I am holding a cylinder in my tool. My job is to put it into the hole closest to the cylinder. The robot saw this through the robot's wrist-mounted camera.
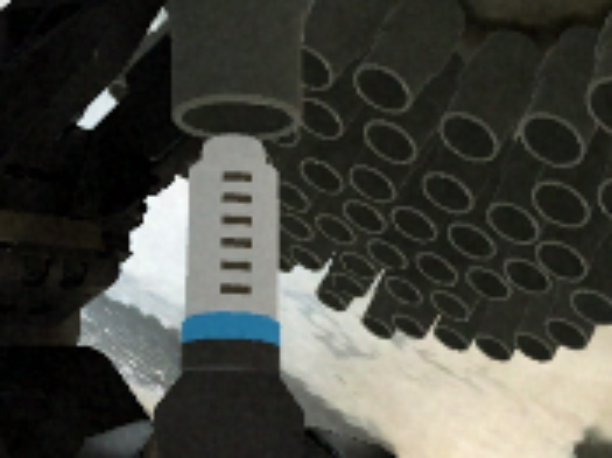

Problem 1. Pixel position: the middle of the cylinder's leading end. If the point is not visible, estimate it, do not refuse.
(233, 147)
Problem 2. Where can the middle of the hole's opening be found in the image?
(237, 122)
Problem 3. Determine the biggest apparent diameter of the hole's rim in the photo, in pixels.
114
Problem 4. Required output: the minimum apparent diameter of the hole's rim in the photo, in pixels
38
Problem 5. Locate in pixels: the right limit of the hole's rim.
(294, 124)
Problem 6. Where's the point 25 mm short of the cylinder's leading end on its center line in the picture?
(232, 290)
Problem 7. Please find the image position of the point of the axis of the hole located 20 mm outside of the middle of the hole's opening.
(236, 239)
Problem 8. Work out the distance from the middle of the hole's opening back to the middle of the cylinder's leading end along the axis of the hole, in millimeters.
3
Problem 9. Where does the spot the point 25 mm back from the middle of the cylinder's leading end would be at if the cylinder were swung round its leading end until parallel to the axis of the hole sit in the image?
(231, 294)
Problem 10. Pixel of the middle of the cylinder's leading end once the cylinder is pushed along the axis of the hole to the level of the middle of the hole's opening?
(233, 129)
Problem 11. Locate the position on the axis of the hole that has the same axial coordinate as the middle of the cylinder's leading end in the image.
(237, 141)
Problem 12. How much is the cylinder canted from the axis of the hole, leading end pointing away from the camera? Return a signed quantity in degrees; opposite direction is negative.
8
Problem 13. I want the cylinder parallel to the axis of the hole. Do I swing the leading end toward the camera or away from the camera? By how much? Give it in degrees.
8° toward
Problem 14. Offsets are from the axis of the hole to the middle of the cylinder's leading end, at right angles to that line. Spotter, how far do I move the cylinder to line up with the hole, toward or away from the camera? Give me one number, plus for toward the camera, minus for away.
+3 mm
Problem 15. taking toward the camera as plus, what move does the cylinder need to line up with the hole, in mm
+3 mm
